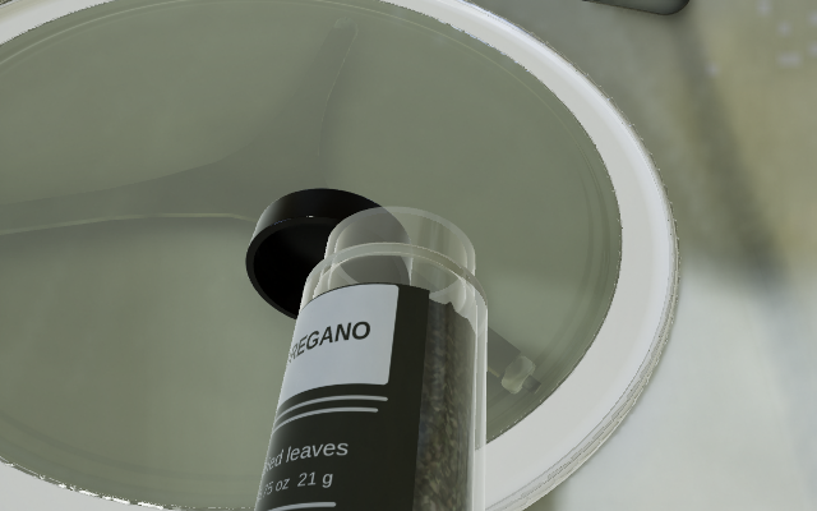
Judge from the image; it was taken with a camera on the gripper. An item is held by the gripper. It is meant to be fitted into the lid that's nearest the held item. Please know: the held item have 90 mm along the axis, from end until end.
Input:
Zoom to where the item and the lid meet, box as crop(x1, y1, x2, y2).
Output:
crop(210, 11, 710, 511)
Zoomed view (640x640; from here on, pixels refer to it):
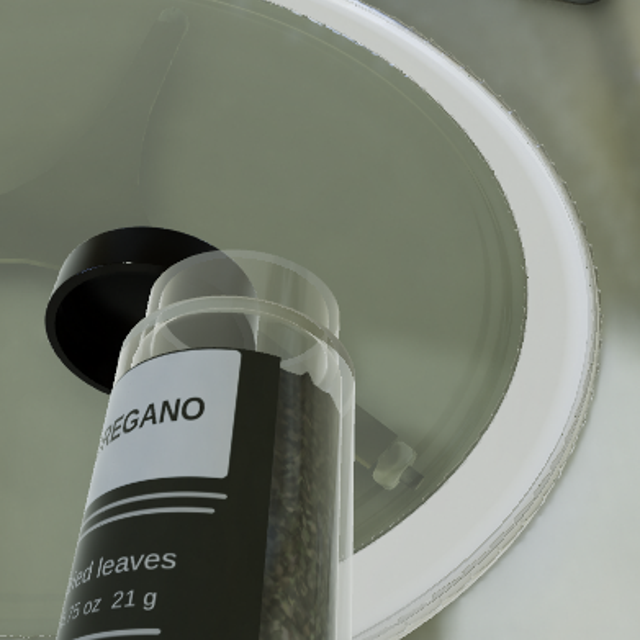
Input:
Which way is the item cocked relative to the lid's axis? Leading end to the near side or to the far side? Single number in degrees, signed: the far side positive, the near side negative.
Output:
-5
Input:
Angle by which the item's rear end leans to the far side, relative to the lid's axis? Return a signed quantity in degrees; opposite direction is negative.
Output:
5
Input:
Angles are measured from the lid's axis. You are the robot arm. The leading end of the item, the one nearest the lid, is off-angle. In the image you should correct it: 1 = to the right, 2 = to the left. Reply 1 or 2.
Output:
1
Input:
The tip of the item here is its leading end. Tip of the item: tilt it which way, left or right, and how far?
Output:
2° to the right
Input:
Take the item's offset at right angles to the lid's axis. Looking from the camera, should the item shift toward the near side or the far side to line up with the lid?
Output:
Far side
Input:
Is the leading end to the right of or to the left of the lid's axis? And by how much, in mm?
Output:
17.7 mm right
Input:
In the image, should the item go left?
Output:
Yes
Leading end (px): (243, 314)
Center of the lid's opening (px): (149, 341)
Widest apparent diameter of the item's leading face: 190 px
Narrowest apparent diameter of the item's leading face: 119 px
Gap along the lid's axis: 2.5 mm
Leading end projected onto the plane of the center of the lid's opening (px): (245, 305)
